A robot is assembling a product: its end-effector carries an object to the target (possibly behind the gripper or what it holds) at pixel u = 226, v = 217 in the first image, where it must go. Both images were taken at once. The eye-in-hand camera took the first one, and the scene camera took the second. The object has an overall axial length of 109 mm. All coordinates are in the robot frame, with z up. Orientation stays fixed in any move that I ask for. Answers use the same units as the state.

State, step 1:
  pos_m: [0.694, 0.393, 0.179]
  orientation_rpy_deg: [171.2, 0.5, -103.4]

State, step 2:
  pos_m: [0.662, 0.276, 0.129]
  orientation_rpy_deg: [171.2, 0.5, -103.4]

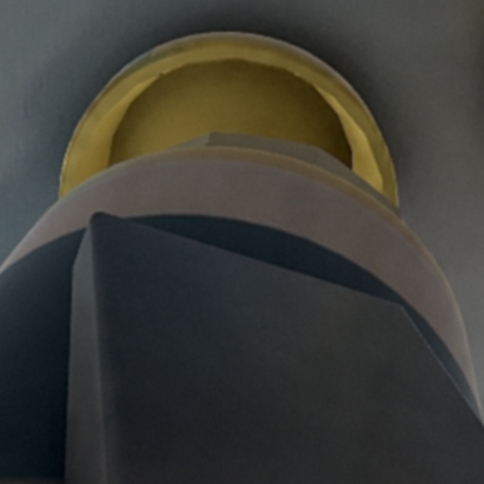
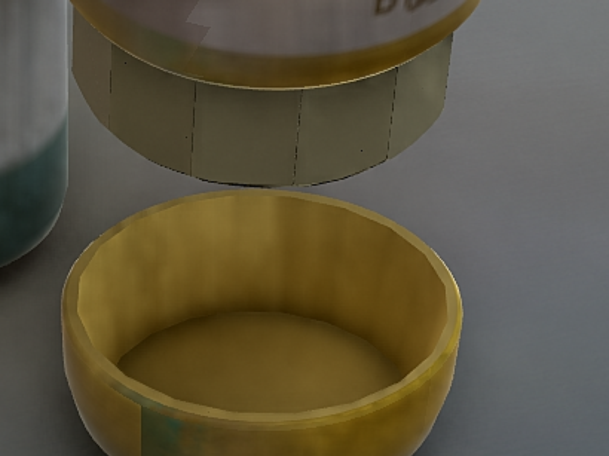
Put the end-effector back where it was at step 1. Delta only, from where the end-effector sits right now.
[0.032, 0.117, 0.050]
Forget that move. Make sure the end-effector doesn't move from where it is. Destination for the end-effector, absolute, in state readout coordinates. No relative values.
[0.662, 0.276, 0.129]
